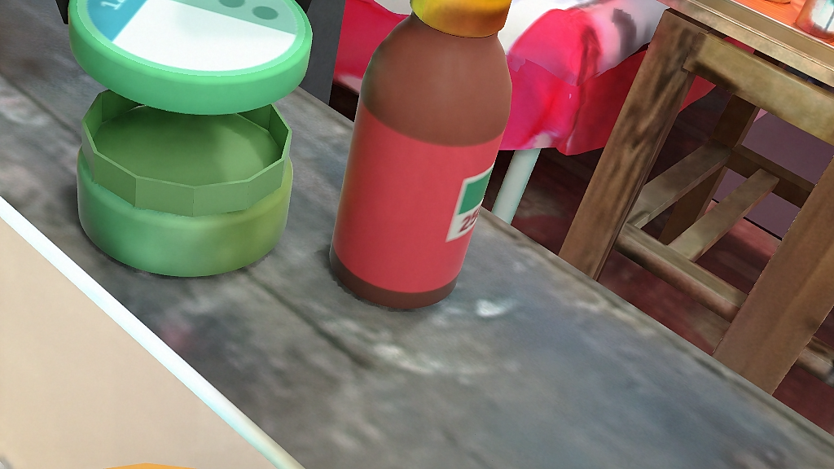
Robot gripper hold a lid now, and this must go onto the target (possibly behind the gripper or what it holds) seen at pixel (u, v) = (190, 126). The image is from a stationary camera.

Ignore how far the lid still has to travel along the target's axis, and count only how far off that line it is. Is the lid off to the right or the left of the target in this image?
The left
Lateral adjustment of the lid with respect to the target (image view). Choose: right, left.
Right
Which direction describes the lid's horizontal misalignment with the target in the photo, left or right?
Left
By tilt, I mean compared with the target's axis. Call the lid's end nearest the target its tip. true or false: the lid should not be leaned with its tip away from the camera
true
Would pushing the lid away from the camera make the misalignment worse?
Yes
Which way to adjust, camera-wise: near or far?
Near.
